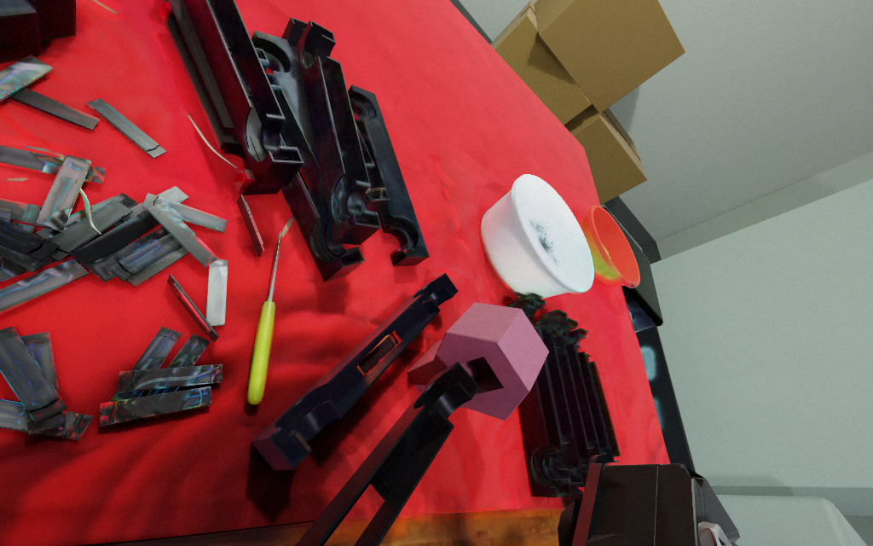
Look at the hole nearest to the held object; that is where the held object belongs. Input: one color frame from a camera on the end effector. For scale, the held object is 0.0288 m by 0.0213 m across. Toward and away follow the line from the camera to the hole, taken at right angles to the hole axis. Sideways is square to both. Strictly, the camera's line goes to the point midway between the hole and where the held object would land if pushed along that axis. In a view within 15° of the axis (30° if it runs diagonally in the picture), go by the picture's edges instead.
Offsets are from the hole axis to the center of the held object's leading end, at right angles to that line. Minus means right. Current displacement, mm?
9 mm

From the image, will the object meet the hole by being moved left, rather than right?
No

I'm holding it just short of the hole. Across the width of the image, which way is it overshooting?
To the left.

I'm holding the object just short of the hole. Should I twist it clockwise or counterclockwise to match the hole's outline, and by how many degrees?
Clockwise, 9 degrees.
